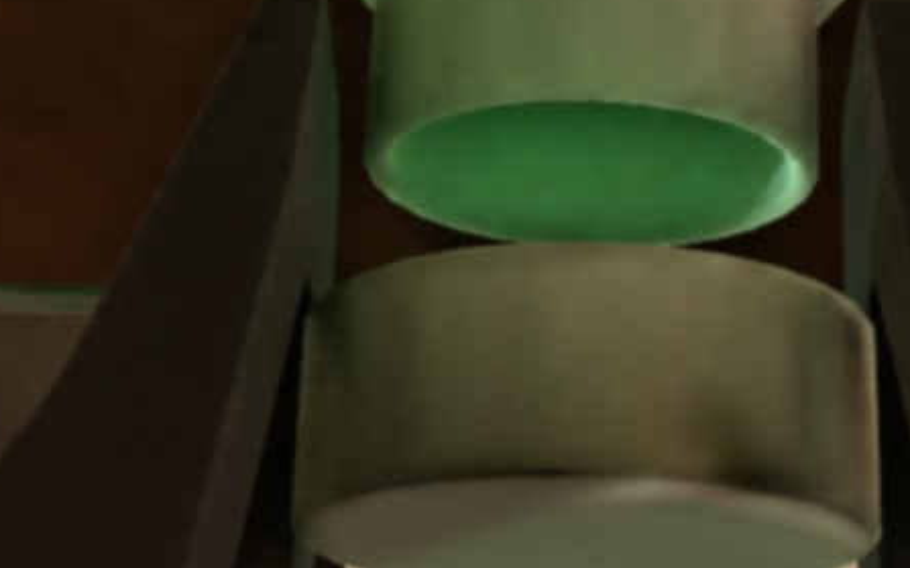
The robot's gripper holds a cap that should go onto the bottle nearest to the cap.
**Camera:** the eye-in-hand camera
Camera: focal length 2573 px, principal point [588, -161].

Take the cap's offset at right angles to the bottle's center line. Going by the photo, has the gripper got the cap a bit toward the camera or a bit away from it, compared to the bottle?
A bit toward the camera, 2.9 mm.

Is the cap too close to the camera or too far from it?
Too close
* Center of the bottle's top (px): [590, 178]
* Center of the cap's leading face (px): [589, 329]
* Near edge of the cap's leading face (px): [592, 237]
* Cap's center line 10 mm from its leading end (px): [585, 523]
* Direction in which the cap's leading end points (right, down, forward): [0.02, -0.89, 0.46]

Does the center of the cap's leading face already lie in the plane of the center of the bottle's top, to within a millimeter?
No
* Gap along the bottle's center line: 9.3 mm
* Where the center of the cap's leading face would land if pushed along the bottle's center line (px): [594, 159]
